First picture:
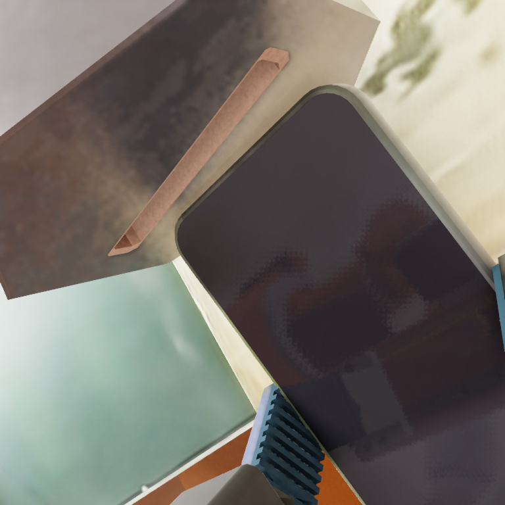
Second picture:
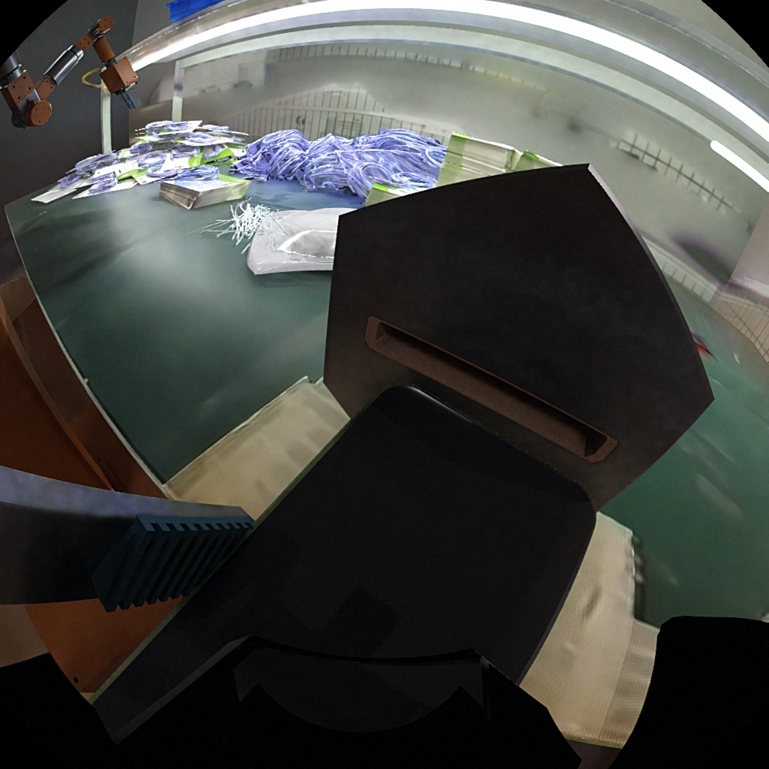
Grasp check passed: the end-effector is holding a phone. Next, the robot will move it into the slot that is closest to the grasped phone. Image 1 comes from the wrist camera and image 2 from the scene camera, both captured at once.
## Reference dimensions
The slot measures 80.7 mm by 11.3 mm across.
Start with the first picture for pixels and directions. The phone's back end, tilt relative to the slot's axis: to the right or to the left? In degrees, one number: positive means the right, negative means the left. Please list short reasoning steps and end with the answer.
Leading end at (243, 158)
50 mm back along its center line: (343, 291)
If it were straight, that would be at (341, 292)
The difference has a component of 3.9 px to the right
At about 3.47 px/mm, that's 3.9 / 3.47 = 1.1 mm
Its back end leans asin(1.1 / 50) = 1° that way, so its leading end points to the left
Final answer: 1

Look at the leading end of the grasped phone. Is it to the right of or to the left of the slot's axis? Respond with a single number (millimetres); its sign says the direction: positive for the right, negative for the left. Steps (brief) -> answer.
Leading end at (243, 158), slot at (189, 166)
Gap along the axis ≈ 5.8 mm
Pushed straight in, it lands at (233, 143)
Its miss has a component of 48.8 px to the right
Scale that way ≈ 3.32 px/mm
Offset = 48.8 / 3.32 = 14.7 mm
Final answer: 14.7

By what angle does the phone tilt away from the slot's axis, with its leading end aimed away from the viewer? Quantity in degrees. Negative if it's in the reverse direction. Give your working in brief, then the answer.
If it were straight, the phone would be seen about 67° from end-on
It's seen about 79° from end-on
Its back end leans 79 - 67 = 12° away from the viewer, so its leading end points toward the viewer
Final answer: -12

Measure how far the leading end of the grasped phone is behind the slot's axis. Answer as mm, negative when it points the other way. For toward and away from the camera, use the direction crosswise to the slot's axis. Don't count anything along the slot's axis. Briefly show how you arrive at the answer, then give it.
The first picture: leading end at (243, 158), slot at (189, 166)
The second picture: leading end at (497, 441), slot at (489, 390)
Let g be the gap along the axis, d the offset away from the first picture's camera, and s the offset to the right in the first picture
s ≈ 14.7 mm
In the first picture it looks 7.1 mm out along the axis: 0.9 g + 0.44 d - 0.02 s = 7.1
In the second picture it looks 9.2 mm across the axis (right is positive): -0.57 d + 0.82 s = 9.2
Solving: g = 5.8 mm, d = 5.0 mm
Final answer: 5.0

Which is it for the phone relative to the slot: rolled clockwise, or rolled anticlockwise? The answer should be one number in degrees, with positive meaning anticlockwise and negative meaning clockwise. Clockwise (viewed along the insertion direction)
1
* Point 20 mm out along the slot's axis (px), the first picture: (225, 218)
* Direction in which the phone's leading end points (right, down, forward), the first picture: [-0.59, -0.80, 0.05]
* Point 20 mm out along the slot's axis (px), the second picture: (469, 433)
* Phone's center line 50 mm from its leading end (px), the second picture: (409, 579)
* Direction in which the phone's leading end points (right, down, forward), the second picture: [0.59, -0.63, 0.52]
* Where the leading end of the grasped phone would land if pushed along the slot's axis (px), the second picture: (502, 430)
